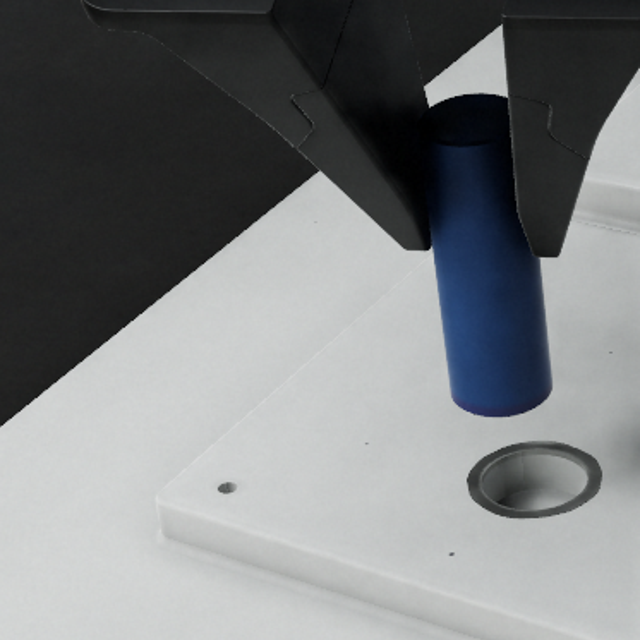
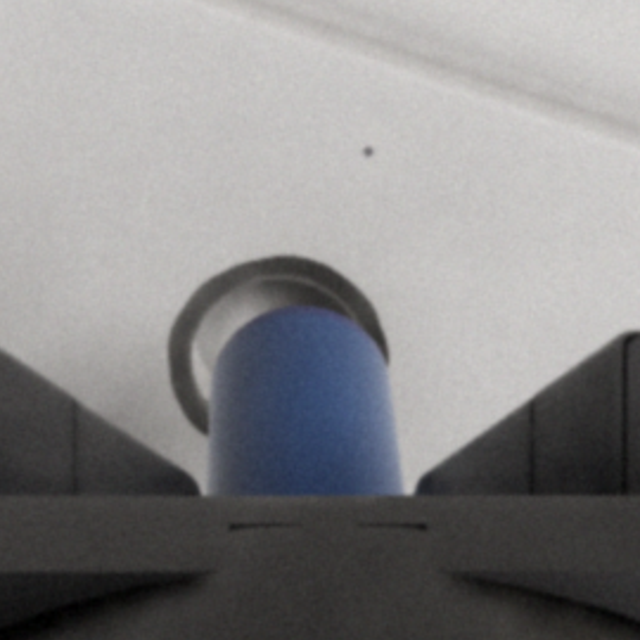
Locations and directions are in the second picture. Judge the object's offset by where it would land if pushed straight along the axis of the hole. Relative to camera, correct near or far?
Far
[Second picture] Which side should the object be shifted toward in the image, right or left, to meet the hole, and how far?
Left, 2 mm
